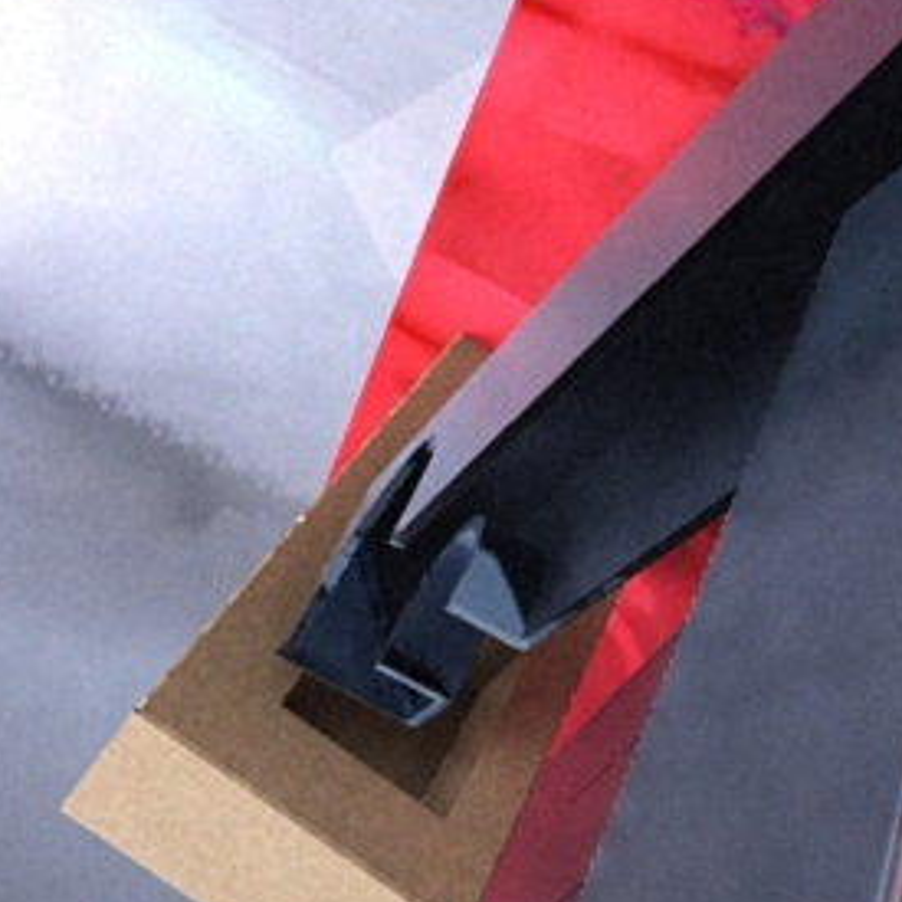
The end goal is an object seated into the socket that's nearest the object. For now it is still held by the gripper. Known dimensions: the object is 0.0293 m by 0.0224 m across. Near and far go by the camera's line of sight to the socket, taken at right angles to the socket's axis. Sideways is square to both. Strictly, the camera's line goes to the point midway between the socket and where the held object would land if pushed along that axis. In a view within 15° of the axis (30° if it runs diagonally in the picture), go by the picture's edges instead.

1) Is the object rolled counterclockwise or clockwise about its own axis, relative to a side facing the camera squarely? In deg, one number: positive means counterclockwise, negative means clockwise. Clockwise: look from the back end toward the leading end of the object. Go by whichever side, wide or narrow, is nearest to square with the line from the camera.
21
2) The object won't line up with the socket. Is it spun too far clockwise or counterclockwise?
It's spun 8° too far counterclockwise.
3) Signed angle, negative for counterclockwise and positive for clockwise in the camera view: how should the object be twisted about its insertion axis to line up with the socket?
8°
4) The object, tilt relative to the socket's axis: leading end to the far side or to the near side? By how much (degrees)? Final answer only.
far side, 9 degrees
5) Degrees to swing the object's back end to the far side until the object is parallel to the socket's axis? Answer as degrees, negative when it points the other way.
9
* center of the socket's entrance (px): (424, 665)
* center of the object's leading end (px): (392, 600)
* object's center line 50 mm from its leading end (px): (549, 460)
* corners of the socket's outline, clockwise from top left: (405, 531), (542, 632), (445, 821), (279, 704)
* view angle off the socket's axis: 36 degrees
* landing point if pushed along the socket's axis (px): (373, 621)
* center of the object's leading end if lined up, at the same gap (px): (444, 644)
